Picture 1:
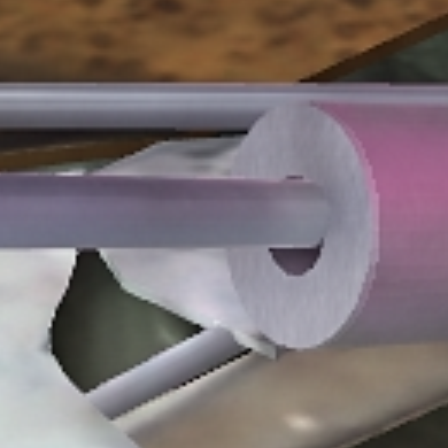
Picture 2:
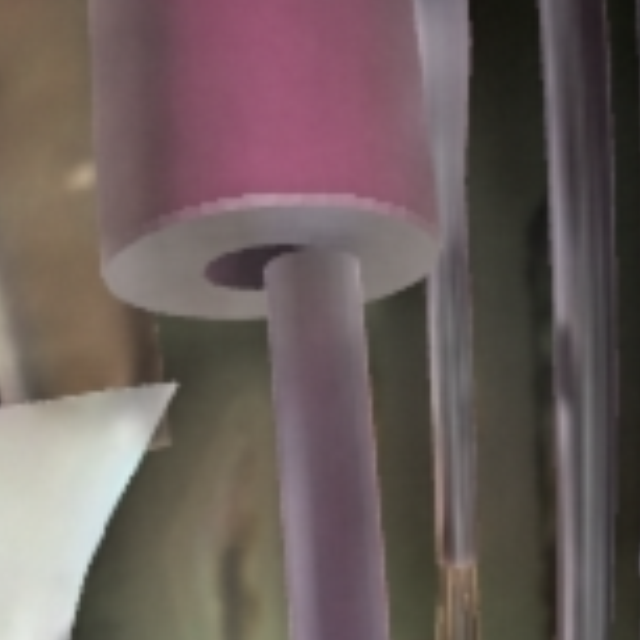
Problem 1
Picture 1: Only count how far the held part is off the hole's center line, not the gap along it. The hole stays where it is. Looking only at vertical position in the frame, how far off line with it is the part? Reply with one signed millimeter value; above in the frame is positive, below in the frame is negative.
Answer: +0.9 mm
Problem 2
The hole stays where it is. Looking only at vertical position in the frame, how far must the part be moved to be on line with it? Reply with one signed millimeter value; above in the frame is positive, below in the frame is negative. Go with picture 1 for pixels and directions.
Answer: -0.9 mm
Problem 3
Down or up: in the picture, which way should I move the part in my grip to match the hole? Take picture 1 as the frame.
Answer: down
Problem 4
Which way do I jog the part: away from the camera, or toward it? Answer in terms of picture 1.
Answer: away
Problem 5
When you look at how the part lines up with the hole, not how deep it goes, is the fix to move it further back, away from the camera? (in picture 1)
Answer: Yes
